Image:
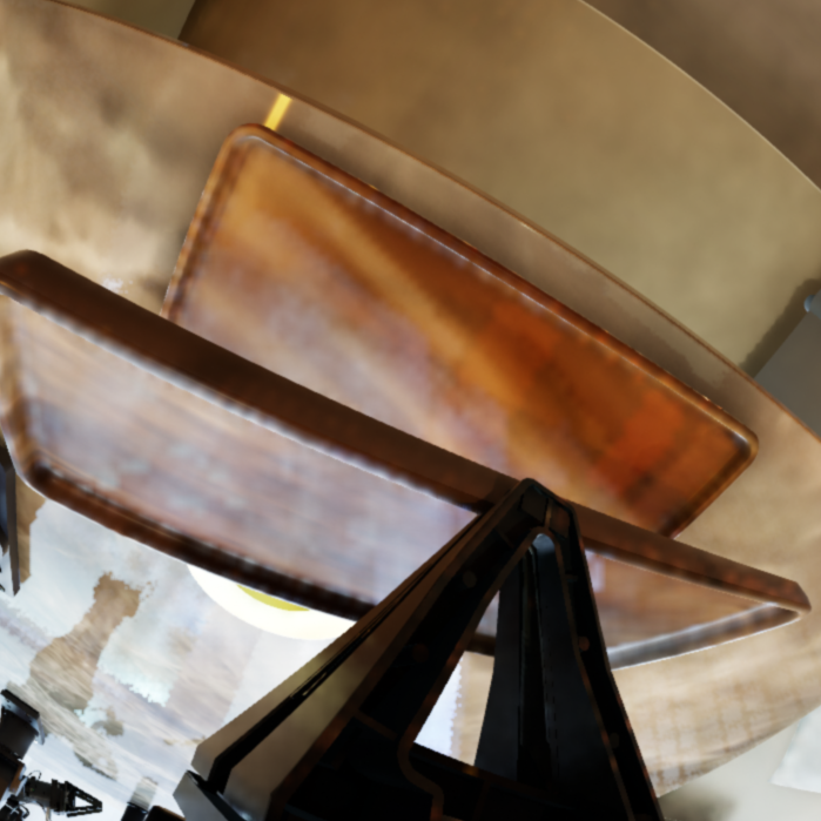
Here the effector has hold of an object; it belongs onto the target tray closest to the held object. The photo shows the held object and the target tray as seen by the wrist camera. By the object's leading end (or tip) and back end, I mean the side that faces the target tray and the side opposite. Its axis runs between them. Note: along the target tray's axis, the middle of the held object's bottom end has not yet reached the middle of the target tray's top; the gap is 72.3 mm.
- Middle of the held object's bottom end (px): (427, 552)
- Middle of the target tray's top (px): (452, 407)
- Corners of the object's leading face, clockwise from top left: (13, 229), (805, 581), (593, 647), (42, 454)
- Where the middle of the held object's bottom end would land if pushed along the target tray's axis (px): (452, 419)

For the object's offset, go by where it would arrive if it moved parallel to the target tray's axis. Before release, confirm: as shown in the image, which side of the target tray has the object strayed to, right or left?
Right

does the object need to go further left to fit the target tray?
yes

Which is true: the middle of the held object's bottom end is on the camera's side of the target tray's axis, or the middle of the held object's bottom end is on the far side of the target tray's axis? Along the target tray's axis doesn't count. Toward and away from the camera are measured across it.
Far side

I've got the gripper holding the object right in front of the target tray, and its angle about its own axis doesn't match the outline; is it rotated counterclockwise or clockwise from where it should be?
It's rotated 3° clockwise from where it should be.

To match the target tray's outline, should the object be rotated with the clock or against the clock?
against

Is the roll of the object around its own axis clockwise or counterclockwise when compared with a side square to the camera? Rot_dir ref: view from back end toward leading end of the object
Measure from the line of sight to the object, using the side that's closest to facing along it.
Clockwise

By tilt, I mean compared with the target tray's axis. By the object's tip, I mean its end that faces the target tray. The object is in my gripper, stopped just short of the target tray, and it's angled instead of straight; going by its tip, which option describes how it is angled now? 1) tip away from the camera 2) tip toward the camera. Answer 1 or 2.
2
